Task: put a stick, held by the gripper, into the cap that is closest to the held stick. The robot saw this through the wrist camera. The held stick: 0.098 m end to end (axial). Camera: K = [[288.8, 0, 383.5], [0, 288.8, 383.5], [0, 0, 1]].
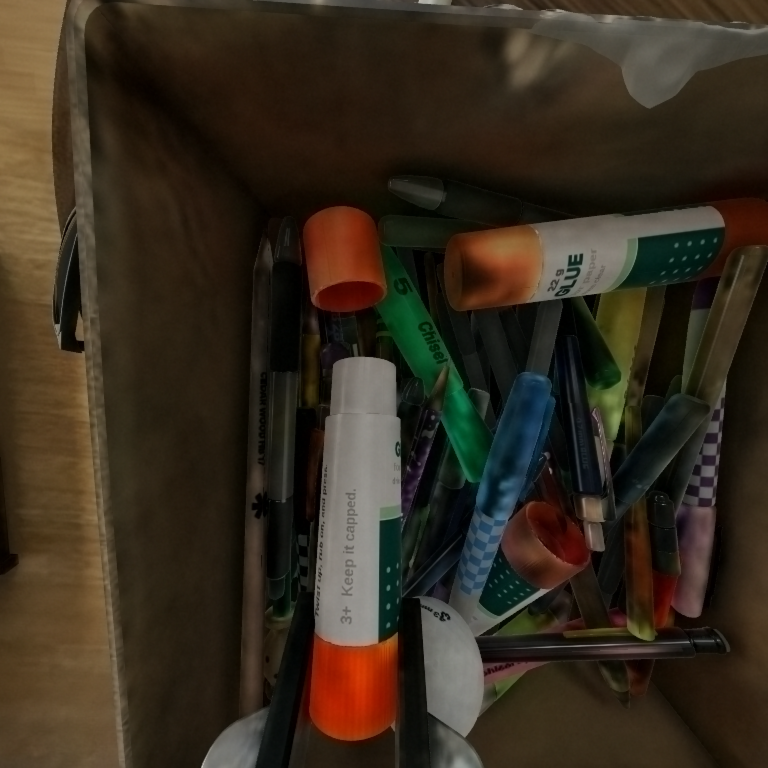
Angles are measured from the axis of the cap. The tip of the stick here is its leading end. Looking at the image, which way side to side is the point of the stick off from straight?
Right
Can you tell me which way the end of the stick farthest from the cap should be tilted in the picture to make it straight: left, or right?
Right
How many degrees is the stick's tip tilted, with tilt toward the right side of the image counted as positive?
10°
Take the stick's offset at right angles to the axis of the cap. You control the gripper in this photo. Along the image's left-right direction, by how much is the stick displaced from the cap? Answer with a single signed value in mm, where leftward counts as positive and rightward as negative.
-1 mm
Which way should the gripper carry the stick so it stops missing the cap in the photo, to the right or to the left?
It should carry it to the left.
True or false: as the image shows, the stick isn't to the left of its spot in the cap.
True
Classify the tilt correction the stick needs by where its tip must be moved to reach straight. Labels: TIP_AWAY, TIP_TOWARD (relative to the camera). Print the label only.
TIP_TOWARD
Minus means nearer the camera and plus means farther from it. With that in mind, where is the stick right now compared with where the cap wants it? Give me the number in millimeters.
+10 mm
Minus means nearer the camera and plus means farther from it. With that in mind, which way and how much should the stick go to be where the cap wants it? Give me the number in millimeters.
-10 mm
